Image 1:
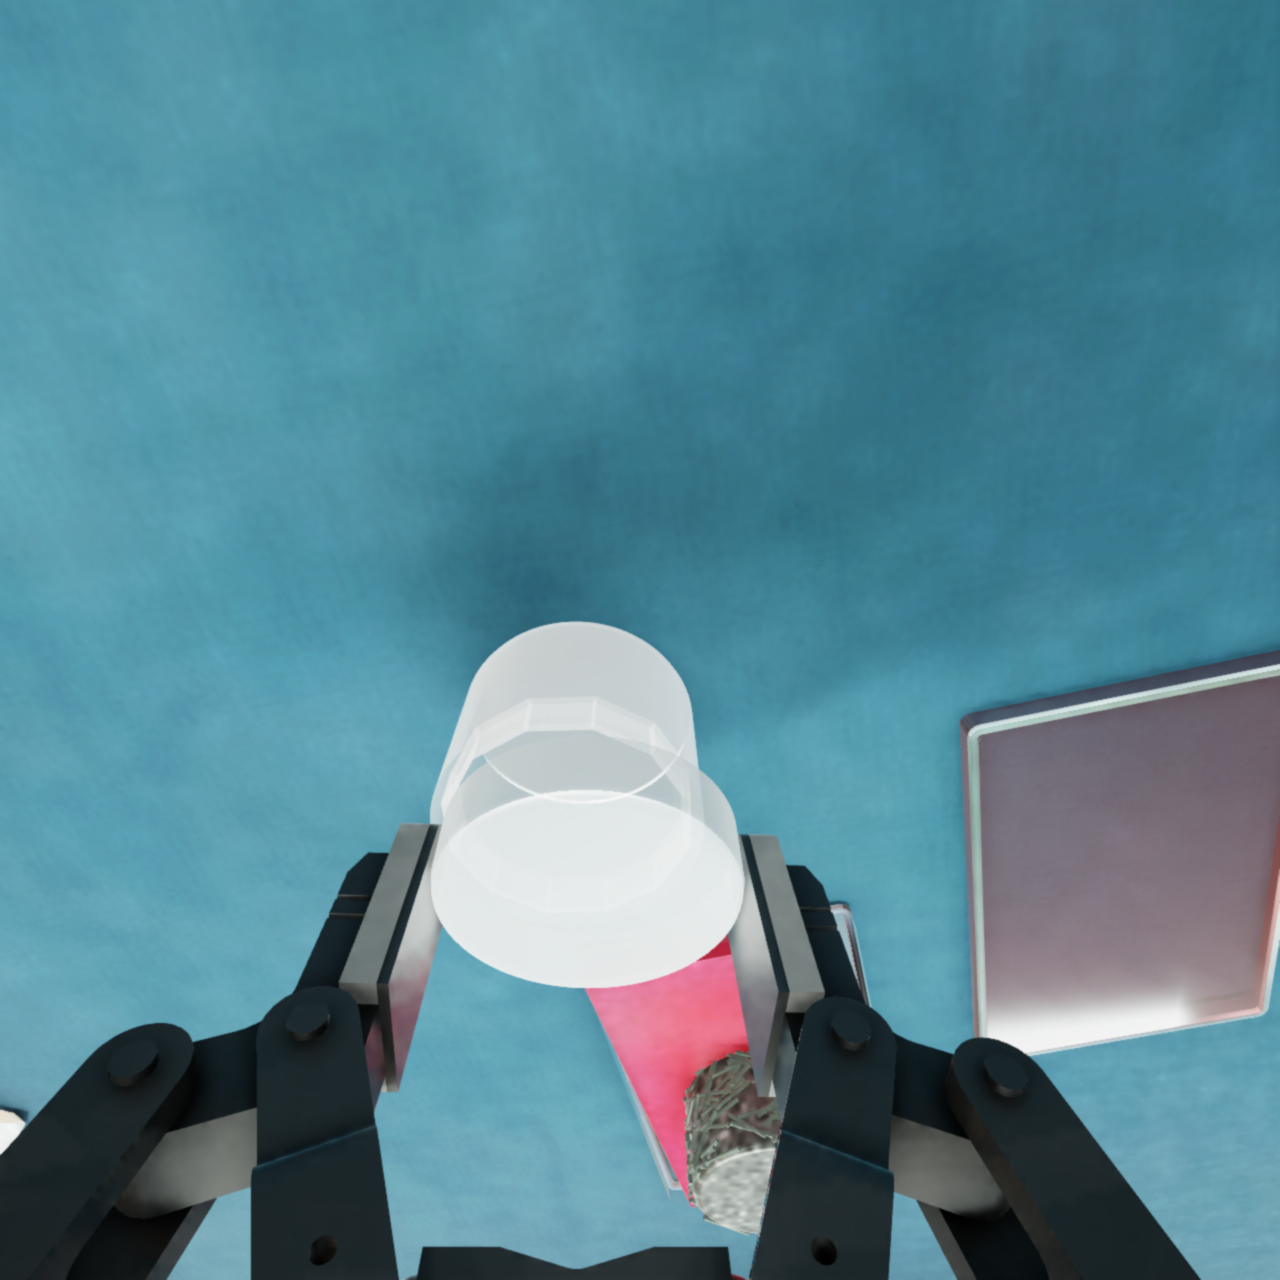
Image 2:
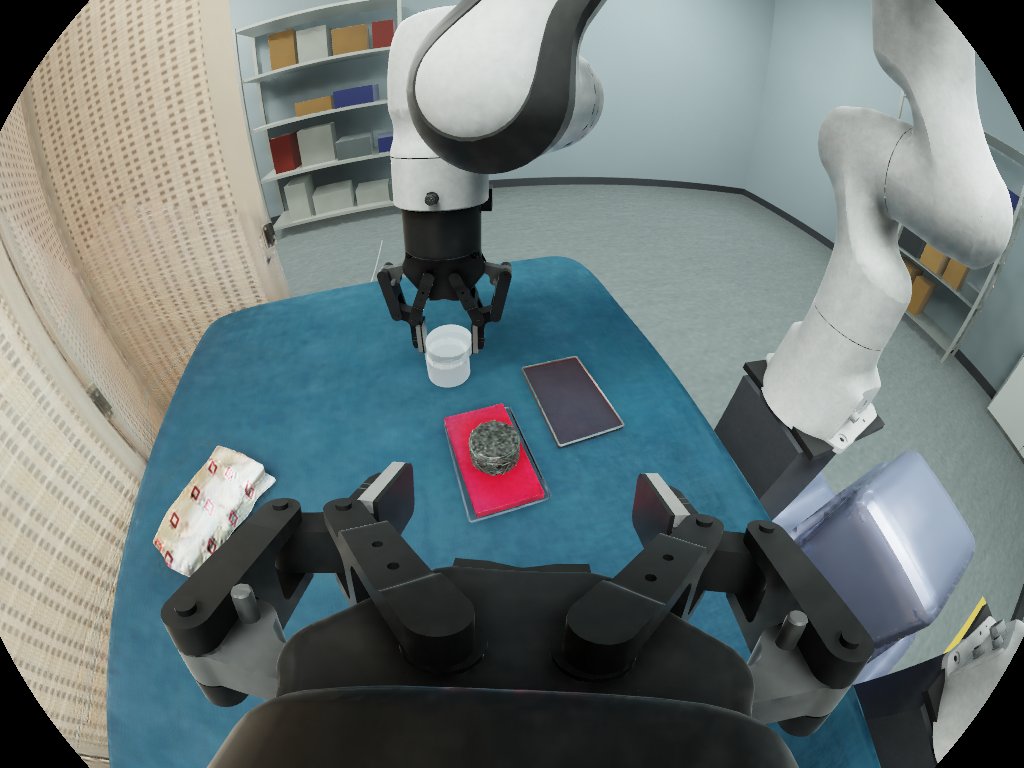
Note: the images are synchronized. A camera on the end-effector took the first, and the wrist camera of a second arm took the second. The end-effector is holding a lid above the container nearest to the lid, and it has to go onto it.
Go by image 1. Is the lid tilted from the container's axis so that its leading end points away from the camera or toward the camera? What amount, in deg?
Toward, 6 degrees

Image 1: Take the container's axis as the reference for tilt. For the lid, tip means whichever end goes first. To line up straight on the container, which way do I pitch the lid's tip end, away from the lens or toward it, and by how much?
Away from the lens, 6°

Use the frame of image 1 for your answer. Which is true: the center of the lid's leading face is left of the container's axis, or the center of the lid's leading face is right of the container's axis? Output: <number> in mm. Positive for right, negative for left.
4

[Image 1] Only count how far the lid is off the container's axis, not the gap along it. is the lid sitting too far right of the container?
yes

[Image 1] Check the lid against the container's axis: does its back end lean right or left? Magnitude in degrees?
Right, 1 degree
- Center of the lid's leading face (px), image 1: [590, 845]
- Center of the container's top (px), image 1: [568, 825]
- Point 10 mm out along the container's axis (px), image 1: [564, 864]
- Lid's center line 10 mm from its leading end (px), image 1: [588, 890]
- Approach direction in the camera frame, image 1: [-0.01, -0.48, 0.88]
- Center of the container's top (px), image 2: [446, 350]
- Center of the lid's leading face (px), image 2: [449, 347]
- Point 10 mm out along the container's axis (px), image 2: [445, 344]
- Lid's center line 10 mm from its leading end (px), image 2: [449, 341]
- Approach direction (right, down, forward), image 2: [-0.01, 0.71, 0.70]
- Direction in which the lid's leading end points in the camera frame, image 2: [-0.03, 0.64, 0.77]
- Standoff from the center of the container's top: 5 mm
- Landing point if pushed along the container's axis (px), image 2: [450, 350]
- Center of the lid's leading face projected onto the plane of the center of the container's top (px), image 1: [591, 827]
